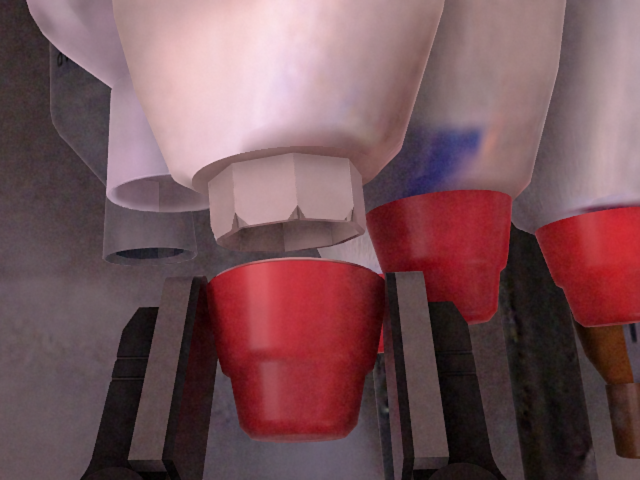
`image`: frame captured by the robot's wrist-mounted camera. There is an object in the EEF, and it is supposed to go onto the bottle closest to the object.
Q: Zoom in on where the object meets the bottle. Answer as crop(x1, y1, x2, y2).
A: crop(190, 150, 520, 480)
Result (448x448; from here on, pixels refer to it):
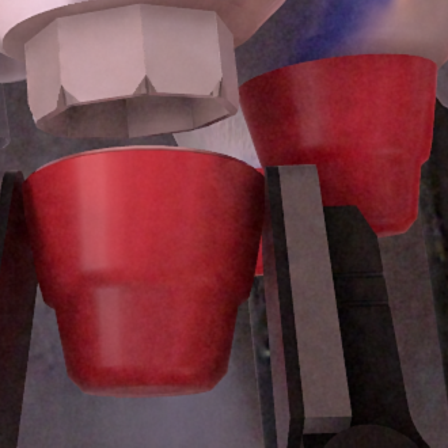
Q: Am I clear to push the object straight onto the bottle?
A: Not yet. Tilt the object's rear end 4° right and 10° to the far side, pivoting on its leading end. Shift the object 7.7 mm to the near side. Then slide it straight on.
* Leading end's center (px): [145, 186]
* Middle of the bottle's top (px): [137, 118]
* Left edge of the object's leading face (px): [21, 188]
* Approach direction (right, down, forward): [-0.09, -0.97, 0.21]
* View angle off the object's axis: 72°
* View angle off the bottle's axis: 77°
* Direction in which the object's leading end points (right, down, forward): [-0.02, -0.93, 0.37]
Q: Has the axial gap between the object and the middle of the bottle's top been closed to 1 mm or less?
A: No
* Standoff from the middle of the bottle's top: 8.2 mm
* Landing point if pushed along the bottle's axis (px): [140, 129]
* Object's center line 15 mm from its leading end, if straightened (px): [154, 292]
